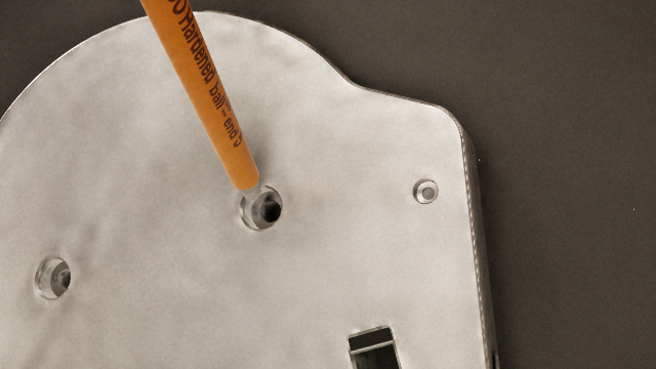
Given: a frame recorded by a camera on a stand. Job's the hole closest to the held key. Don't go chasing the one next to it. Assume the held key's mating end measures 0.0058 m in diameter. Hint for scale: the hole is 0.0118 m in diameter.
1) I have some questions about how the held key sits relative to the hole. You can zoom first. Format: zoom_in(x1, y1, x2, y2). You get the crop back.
zoom_in(160, 150, 280, 270)
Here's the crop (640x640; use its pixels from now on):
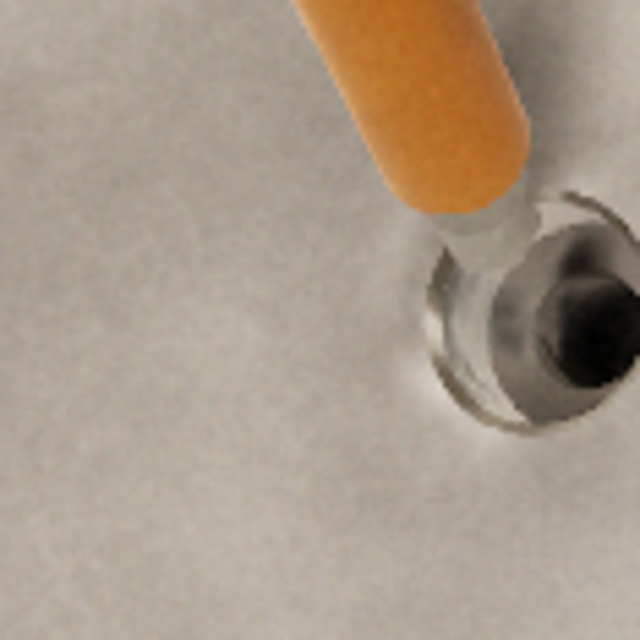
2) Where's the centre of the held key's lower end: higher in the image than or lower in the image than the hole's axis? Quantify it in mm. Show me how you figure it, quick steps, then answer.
Leading end at [495, 237], hole at [539, 312]
Gap along the axis ≈ 3.3 mm
Pushed straight in, it lands at [521, 247]
Its miss has a component of 54.5 px up in the image
Scale that way ≈ 19.11 px/mm
Offset = 54.5 / 19.11 = 2.9 mm
Final answer: Higher, 2.9 mm
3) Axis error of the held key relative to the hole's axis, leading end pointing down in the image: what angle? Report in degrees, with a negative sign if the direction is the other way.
18
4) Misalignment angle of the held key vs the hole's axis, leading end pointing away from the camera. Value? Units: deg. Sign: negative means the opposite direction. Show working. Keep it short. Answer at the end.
Leading end at [495, 237]
20 mm back along its center line: [420, 70]
If it were straight, that would be at [321, 170]
The difference has a component of 46.5 px closer to the camera
At about 18.7 px/mm, that's 46.5 / 18.7 = 2.5 mm
Its tail end leans asin(2.5 / 20) = 7° that way, so its leading end points farther from the camera
Final answer: 7
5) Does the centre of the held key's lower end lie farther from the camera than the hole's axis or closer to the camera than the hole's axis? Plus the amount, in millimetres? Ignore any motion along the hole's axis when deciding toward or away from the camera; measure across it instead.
Farther, 2.3 mm
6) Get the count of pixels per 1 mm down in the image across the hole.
19.2
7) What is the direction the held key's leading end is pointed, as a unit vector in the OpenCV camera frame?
[0.09, 0.41, 0.91]
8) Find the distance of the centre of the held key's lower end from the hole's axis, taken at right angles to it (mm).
3.7 mm
